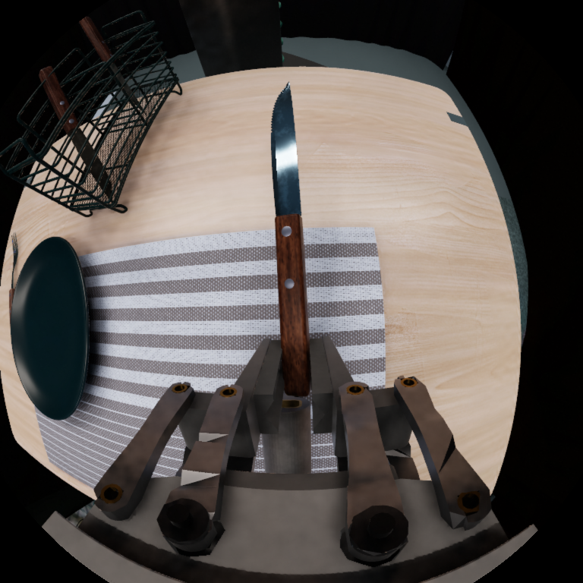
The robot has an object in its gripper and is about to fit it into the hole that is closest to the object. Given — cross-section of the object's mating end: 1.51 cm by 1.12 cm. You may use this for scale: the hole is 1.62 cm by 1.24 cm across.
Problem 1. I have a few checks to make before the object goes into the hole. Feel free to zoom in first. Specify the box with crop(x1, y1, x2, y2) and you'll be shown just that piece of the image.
crop(240, 290, 360, 410)
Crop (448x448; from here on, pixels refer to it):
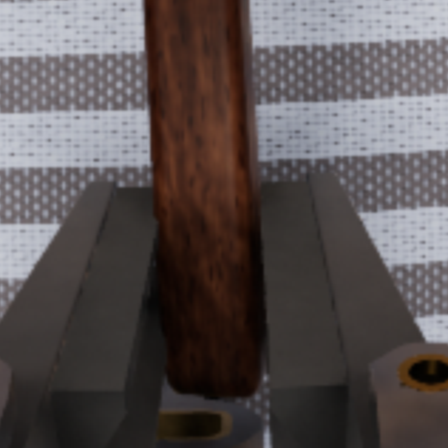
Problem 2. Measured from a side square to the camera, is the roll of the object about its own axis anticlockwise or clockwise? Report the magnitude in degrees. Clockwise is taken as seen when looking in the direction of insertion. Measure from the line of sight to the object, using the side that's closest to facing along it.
16.2 degrees clockwise
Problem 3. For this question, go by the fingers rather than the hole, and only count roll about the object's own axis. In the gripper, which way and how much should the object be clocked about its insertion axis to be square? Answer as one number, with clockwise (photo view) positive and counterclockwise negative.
-13.4°
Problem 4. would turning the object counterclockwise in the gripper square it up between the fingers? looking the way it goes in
yes
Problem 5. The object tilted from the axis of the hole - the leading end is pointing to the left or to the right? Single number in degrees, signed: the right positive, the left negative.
1.2
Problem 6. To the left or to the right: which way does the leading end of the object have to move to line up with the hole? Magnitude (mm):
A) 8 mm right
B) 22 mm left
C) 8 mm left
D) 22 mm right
C
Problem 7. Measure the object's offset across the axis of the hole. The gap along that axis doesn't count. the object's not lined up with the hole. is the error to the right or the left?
to the right
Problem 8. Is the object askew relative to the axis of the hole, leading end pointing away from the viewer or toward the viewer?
away
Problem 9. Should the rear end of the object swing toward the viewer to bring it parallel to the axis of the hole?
no
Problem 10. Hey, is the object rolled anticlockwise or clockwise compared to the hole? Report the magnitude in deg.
13.7 degrees clockwise
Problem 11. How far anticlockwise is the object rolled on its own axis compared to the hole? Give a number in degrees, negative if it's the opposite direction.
-13.7
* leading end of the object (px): (217, 389)
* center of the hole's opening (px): (169, 424)
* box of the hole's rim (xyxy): [110, 411, 223, 437]
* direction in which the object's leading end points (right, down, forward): [0.05, 1.00, 0.01]
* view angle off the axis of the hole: 70.8 degrees
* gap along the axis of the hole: 6 mm
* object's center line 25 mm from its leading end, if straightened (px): (212, 230)
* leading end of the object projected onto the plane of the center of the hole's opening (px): (218, 423)
